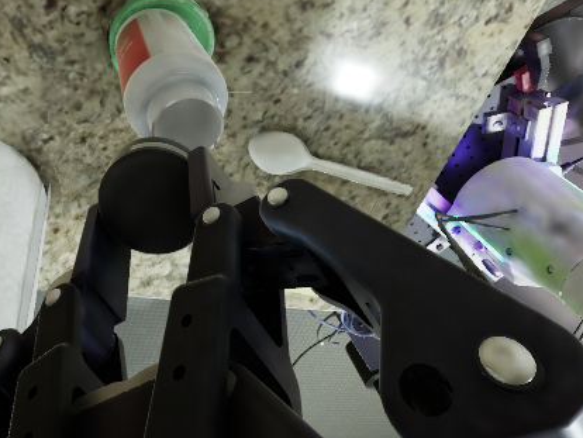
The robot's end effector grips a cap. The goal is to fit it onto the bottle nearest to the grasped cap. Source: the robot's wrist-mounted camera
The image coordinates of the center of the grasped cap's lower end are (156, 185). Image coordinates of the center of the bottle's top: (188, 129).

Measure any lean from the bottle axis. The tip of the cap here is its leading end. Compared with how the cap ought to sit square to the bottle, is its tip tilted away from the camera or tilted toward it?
Away from the camera

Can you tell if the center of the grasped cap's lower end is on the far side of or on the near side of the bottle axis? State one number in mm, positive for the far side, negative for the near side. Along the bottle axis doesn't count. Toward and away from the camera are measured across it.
+6.0

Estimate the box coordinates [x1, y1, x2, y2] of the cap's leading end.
[105, 136, 208, 232]

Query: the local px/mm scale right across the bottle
2.3

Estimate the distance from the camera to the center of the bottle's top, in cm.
17.7 cm

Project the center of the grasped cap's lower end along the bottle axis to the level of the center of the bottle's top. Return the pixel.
(149, 153)

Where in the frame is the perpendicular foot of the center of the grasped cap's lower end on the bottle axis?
(200, 158)

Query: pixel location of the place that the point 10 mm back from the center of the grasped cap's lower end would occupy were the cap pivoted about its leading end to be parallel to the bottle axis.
(160, 204)

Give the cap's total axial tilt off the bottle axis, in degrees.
18°
